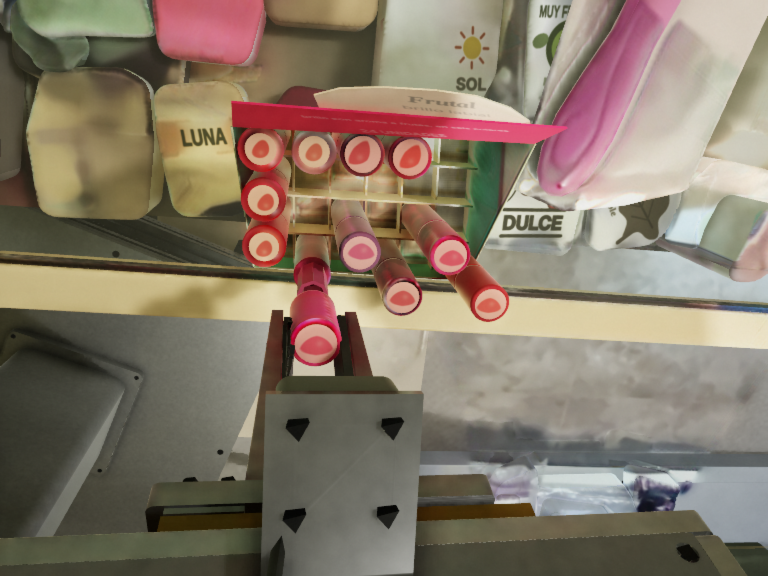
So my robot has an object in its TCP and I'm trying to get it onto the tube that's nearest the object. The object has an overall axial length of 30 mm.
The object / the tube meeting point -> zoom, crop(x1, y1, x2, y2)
crop(260, 240, 370, 350)
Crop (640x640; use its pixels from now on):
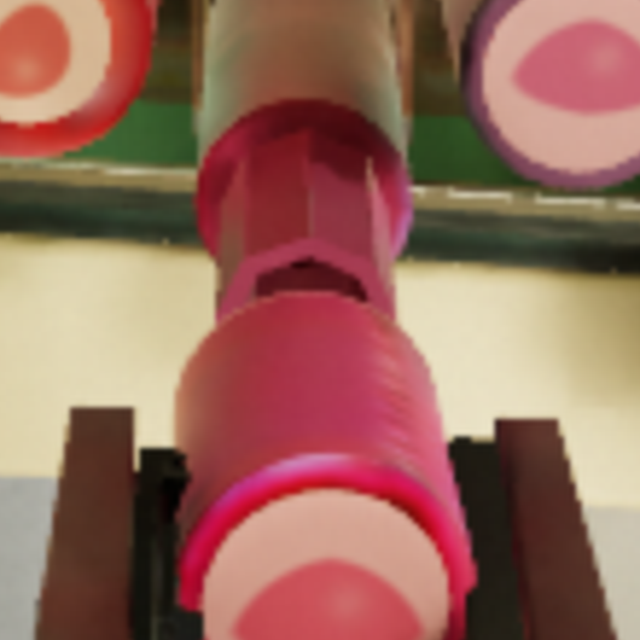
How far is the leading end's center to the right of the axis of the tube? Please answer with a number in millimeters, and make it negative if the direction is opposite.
-0.3
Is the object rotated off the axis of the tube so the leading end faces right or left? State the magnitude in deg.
2° left
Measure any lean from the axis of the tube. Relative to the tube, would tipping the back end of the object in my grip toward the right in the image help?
No
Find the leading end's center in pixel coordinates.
(305, 413)
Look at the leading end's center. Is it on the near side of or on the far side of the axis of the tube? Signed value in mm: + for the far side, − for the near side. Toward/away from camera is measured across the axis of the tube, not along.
-2.0
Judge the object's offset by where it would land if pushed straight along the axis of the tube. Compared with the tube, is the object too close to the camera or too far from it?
Too close
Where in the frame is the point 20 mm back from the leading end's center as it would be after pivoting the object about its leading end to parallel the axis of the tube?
(308, 537)
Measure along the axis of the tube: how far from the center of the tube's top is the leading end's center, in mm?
22.9 mm
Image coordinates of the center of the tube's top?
(308, 323)
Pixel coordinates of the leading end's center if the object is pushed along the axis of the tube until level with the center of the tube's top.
(303, 296)
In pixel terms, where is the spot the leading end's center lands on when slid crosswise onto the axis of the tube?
(311, 442)
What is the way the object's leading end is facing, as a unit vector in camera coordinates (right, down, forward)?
[-0.15, -0.32, 0.94]
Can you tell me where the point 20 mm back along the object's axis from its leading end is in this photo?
(318, 534)
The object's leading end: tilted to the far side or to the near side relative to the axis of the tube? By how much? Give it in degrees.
0°
